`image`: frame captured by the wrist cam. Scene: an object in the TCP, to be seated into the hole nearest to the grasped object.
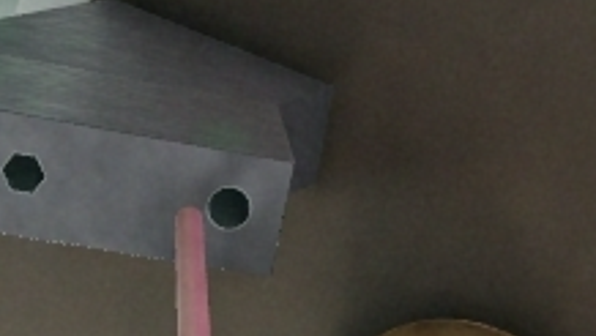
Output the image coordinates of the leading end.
(188, 215)
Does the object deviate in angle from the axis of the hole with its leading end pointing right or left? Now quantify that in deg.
right, 1°
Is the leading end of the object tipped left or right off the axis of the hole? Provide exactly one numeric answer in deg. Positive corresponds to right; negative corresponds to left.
1
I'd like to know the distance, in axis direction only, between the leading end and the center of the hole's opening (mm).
3.8 mm
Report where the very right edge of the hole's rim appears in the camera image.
(250, 206)
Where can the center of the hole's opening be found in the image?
(229, 208)
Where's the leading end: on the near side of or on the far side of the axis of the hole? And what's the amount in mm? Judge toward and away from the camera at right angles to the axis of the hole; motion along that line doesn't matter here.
near side, 0.7 mm
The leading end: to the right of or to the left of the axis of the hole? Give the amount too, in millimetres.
left, 8.1 mm
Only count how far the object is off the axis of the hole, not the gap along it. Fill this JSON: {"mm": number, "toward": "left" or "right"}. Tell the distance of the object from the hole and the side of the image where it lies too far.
{"mm": 8.1, "toward": "left"}
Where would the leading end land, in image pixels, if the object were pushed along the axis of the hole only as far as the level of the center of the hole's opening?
(188, 208)
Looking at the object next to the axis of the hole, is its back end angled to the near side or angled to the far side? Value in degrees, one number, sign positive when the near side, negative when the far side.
-10
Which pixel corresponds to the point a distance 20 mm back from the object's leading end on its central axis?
(191, 268)
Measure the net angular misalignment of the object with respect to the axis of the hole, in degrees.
10°
